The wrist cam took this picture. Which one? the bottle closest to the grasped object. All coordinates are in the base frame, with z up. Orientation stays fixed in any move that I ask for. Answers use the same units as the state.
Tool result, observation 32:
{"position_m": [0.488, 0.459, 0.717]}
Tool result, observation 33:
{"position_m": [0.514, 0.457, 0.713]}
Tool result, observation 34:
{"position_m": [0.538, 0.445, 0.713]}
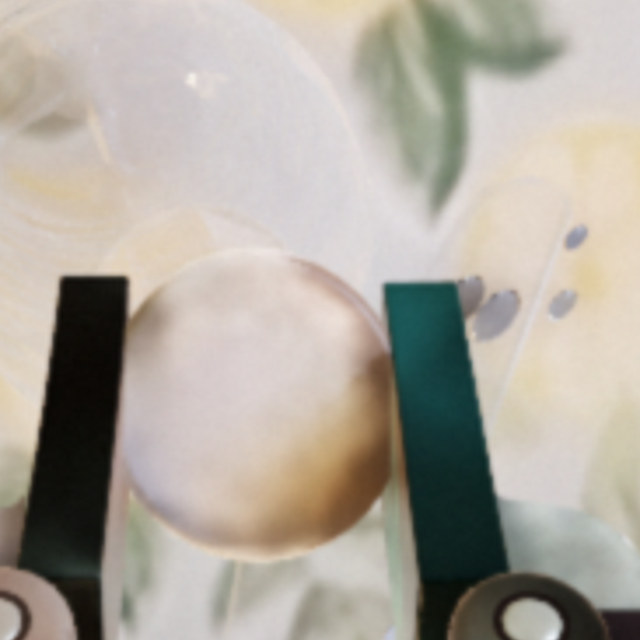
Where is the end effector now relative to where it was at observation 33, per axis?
[0.024, -0.012, 0.000]

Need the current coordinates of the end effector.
[0.538, 0.445, 0.713]
